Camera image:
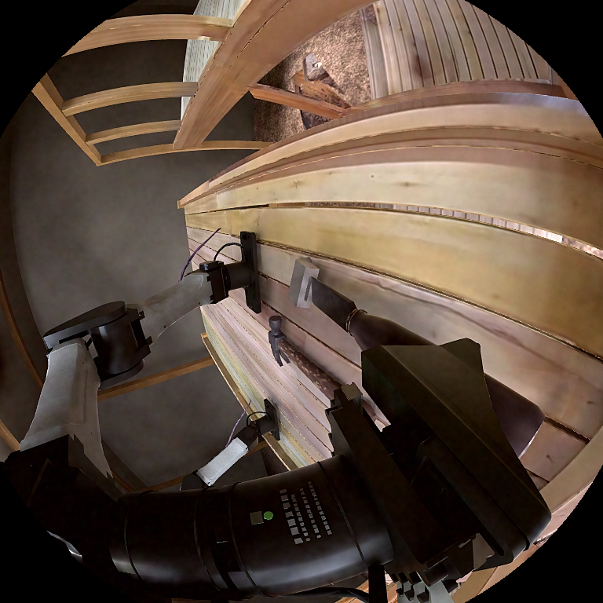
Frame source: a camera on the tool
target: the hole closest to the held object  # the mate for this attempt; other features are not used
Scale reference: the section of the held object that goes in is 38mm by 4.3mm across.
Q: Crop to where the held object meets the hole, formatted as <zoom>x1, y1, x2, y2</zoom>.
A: <zoom>270, 260, 380, 370</zoom>
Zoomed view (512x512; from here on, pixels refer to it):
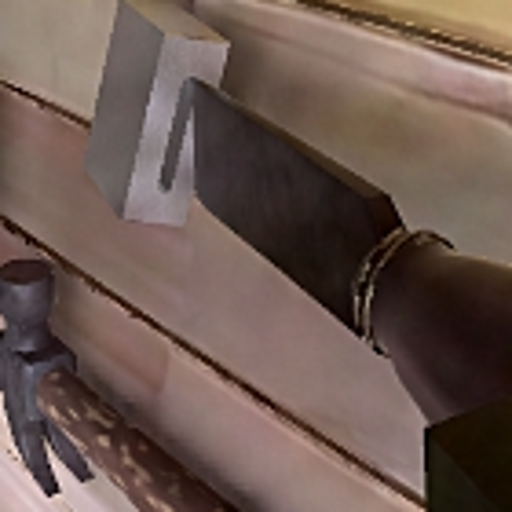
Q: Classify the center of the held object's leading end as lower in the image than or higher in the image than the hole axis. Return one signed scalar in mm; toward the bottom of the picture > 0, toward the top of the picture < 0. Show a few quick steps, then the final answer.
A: Leading end at (194, 137), hole at (176, 136)
Gap along the axis ≈ 15.8 mm
Pushed straight in, it lands at (177, 120)
Its miss has a component of 15.7 px toward the top of the picture
Scale that way ≈ 3.01 px/mm
Offset = 15.7 / 3.01 = 5.2 mm
Final answer: -5.2
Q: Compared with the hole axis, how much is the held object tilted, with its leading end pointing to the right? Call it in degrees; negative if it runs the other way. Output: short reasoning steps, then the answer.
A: Leading end at (194, 137)
50 mm back along its center line: (265, 188)
If it were straight, that would be at (259, 203)
The difference has a component of 6.2 px to the right
At about 3.58 px/mm, that's 6.2 / 3.58 = 1.7 mm
Its rear end leans asin(1.7 / 50) = 2° that way, so its leading end points to the left
Final answer: -2
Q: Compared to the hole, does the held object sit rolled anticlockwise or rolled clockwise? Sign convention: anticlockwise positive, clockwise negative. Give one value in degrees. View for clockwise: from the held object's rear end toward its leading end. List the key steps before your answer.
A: Across its leading end, its midline runs from (191, 77) to (196, 196)
Matched to the hole, that would run from (206, 77) to (181, 196)
So it's rolled about 15° anticlockwise
Final answer: 15
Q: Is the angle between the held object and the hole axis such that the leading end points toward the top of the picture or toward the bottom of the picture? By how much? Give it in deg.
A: Down, 4 degrees
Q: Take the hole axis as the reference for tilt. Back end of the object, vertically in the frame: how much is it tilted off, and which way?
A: 4°, up
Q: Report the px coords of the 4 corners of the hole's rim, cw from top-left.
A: (183, 76), (198, 78), (170, 193), (155, 192)
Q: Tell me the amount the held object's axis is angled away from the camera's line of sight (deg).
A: 27 degrees
